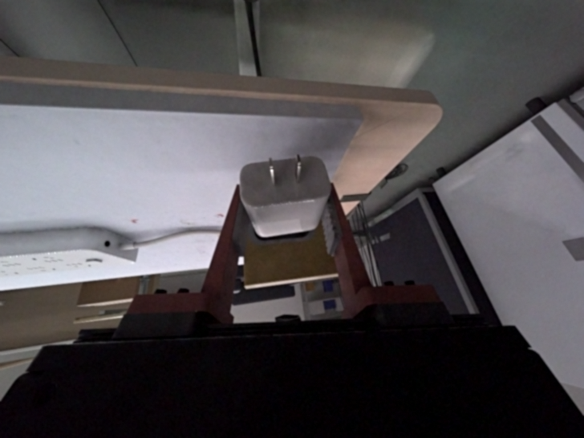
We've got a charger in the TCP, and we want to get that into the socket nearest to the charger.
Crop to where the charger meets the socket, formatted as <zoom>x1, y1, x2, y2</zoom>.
<zoom>210, 130, 380, 300</zoom>
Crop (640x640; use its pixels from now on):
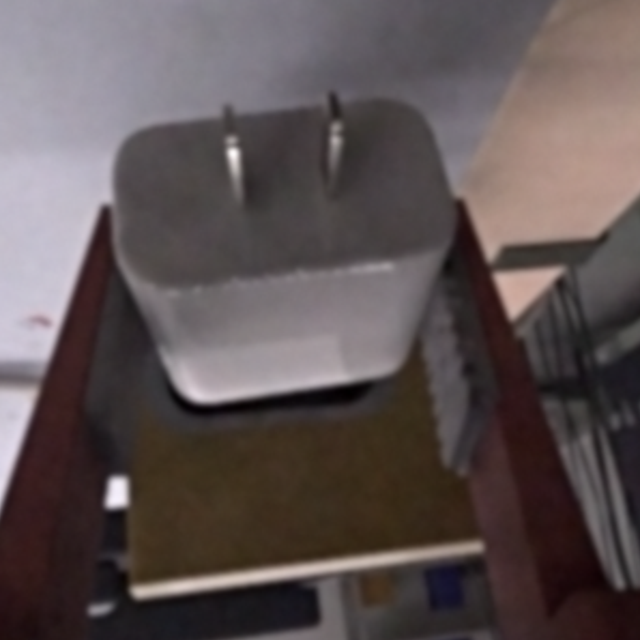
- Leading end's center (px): [286, 329]
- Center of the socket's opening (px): [270, 348]
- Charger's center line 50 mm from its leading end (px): [282, 178]
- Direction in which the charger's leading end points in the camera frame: [-0.02, 0.41, 0.91]
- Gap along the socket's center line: 30.7 mm
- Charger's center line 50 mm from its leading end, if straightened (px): [341, 183]
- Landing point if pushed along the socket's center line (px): [266, 380]
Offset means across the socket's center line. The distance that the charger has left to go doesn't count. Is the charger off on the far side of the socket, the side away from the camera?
No
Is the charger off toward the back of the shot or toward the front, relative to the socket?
Toward the front
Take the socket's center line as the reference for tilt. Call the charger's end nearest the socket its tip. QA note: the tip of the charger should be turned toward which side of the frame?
Left
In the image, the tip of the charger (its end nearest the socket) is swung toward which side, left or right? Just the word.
right
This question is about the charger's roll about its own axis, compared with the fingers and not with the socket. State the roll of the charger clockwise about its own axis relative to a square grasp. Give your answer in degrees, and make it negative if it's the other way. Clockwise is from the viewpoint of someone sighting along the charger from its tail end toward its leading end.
-8
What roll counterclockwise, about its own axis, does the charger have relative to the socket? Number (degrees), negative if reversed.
1
